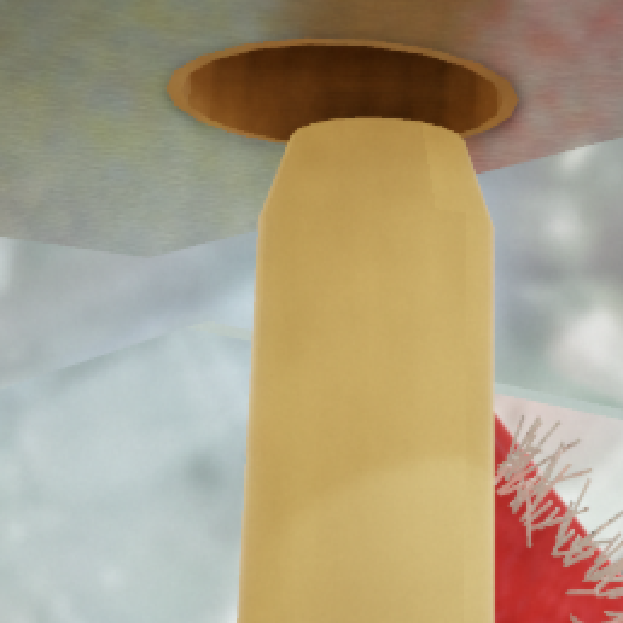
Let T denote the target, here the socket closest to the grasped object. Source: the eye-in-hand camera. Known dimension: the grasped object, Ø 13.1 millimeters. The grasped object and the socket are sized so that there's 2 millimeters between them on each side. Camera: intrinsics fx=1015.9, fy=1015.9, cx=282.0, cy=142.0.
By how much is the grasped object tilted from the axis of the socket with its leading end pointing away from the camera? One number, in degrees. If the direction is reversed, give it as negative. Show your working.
If it were straight, the grasped object would be seen about 74° from end-on
It's seen about 75° from end-on
Its rear end leans 75 - 74 = 1° away from the camera, so its leading end points towards the camera
Answer: -1

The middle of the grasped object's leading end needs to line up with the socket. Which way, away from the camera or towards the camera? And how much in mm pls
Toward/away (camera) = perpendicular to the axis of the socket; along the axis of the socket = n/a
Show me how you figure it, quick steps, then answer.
Leading end at (377, 142), socket at (340, 102)
Gap along the axis ≈ 0.9 mm
Pushed straight in, it lands at (377, 126)
Its miss has a component of 22.9 px away from the camera
Scale that way ≈ 5.34 px/mm
Offset = 22.9 / 5.34 = 4.3 mm
Answer: Towards, 4.3 mm
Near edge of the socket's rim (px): (339, 43)
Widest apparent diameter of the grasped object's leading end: 190 px
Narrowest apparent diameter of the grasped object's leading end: 50 px
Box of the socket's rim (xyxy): [183, 45, 500, 145]
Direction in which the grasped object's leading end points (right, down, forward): [0.05, -0.96, 0.26]
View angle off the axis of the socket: 72 degrees
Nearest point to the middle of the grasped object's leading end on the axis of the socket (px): (340, 119)
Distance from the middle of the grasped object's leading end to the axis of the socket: 4.8 mm
